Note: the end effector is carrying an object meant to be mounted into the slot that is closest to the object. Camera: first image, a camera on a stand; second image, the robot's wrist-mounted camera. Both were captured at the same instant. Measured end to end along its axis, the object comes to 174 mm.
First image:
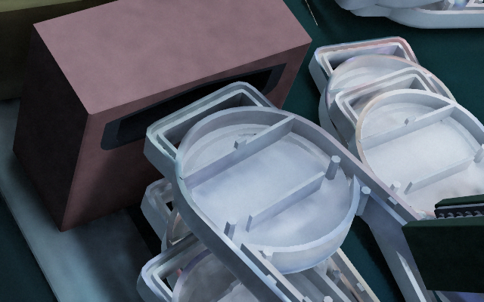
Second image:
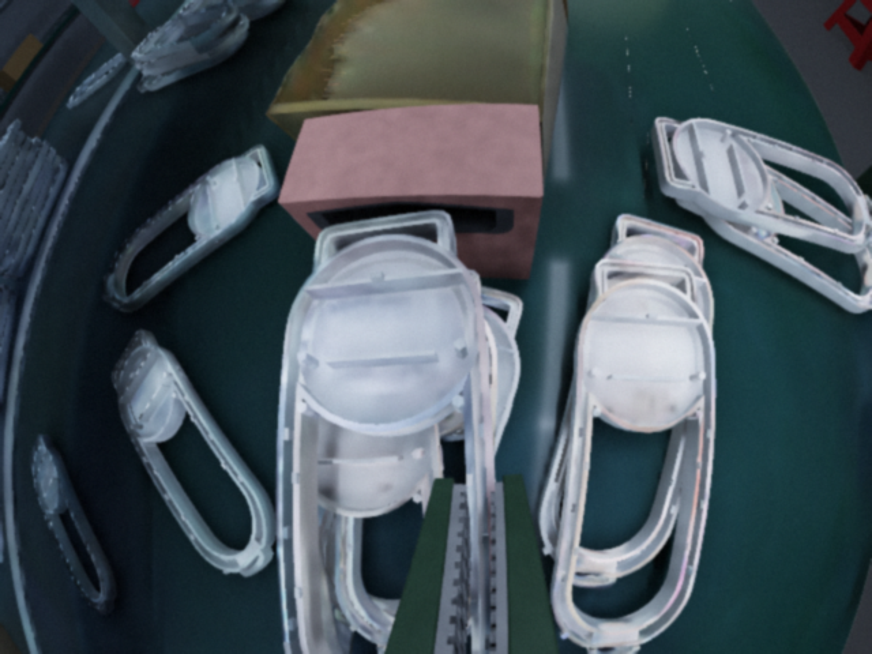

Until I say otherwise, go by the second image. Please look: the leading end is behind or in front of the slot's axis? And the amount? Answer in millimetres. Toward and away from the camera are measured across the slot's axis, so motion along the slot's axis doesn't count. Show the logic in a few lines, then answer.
The second image: leading end at [386, 225], slot at [406, 218]
The first image: leading end at [190, 112], slot at [196, 103]
Let g be the gap along the axis, d the offset away from the second image's camera, and s the offset to the right in the second image
s ≈ -6.9 mm
In the second image it looks 3.6 mm out along the axis: 0.88 g + 0.48 d + 0.01 s = 3.6
In the first image it looks -3.5 mm across the axis (right is positive): -0.76 d + 0.65 s = -3.5
Solving: g = 4.9 mm, d = -1.3 mm
So: 1.3 mm in front
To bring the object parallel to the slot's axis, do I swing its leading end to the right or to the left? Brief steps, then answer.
Leading end at [386, 225]
50 mm back along its center line: [382, 361]
If it were straight, that would be at [366, 365]
The difference has a component of 15.3 px to the right
At about 3.2 px/mm, that's 15.3 / 3.2 = 4.8 mm
Its back end leans asin(4.8 / 50) = 6° that way, so its leading end points to the left
So: right
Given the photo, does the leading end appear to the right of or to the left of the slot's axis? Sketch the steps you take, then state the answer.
Leading end at [386, 225], slot at [406, 218]
Gap along the axis ≈ 5.0 mm
Pushed straight in, it lands at [388, 213]
Its miss has a component of 19.1 px to the left
Scale that way ≈ 2.75 px/mm
Offset = 19.1 / 2.75 = 6.9 mm
So: left
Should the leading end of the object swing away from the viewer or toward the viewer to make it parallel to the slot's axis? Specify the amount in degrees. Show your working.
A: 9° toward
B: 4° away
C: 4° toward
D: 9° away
If it were straight, the object would be seen about 63° from end-on
It's seen about 54° from end-on
Its back end leans 63 - 54 = 9° toward the viewer, so its leading end points away from the viewer
So: A
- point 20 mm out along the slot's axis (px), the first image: [224, 145]
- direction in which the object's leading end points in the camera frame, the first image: [-0.66, -0.63, 0.42]
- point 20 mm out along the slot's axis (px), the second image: [399, 268]
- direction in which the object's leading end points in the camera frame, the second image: [-0.03, -0.93, 0.37]
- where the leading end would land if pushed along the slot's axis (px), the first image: [183, 102]
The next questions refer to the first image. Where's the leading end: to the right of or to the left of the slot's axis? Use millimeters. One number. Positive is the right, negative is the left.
-3.5
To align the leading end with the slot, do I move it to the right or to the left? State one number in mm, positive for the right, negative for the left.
3.5
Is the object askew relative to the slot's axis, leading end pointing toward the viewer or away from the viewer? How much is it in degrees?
2° away
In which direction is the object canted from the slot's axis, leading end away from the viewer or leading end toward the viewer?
away
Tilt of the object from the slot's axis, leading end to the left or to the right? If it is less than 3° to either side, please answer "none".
left
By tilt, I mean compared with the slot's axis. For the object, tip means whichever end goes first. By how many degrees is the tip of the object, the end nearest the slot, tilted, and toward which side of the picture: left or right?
11° to the left
